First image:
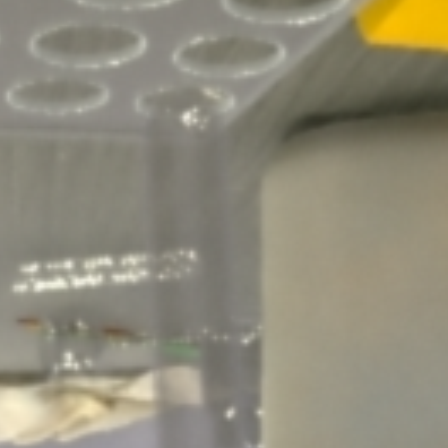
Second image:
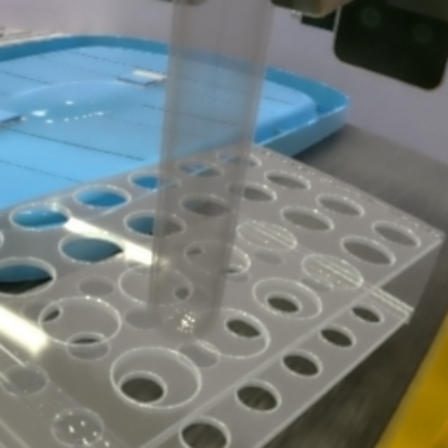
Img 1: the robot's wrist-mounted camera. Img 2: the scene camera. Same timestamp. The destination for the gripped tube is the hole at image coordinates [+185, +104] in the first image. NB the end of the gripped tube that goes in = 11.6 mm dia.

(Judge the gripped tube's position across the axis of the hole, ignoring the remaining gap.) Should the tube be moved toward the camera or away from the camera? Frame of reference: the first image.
away from the camera

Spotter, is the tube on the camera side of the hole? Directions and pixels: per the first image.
Yes

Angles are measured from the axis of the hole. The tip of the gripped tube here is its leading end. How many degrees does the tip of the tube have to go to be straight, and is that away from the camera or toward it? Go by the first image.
6°, away from the camera

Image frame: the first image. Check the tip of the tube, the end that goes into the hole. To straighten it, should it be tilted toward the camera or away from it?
Away from it
